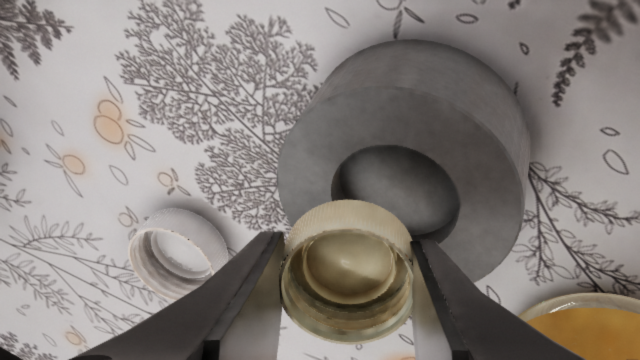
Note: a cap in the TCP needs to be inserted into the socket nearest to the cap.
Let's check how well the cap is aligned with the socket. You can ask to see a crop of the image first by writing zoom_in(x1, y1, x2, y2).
zoom_in(240, 20, 580, 360)
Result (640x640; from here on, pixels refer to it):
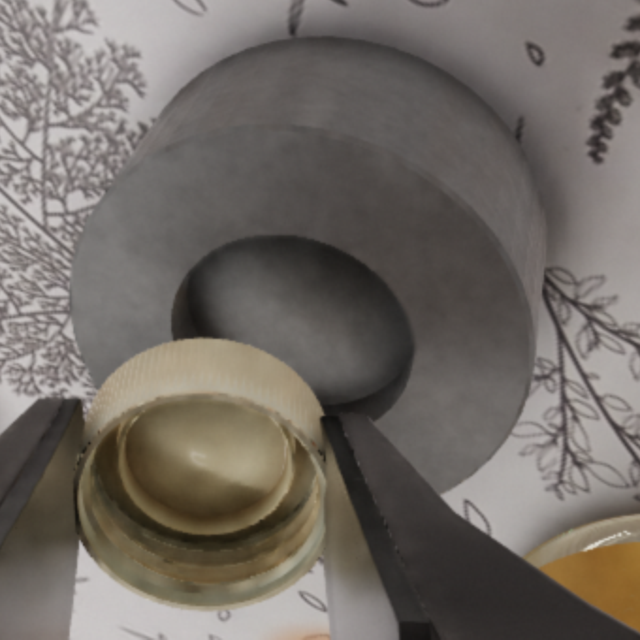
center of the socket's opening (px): (289, 341)
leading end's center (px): (206, 443)
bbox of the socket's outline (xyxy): [171, 234, 412, 439]
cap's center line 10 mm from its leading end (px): (203, 490)
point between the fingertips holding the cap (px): (203, 394)
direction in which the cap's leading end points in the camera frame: [0.07, -0.45, 0.89]
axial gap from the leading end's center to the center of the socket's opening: 19.4 mm
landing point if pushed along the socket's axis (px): (243, 355)
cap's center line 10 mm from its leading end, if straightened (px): (183, 496)
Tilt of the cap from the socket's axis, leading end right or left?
left
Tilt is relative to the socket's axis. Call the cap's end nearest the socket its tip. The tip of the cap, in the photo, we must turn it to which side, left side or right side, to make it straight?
right
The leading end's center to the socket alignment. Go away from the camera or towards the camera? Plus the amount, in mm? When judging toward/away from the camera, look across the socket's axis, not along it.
4.9 mm towards
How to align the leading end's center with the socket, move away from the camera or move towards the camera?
towards
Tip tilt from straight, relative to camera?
11° away from the camera.
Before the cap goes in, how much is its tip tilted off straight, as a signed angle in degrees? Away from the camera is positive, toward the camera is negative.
+11°
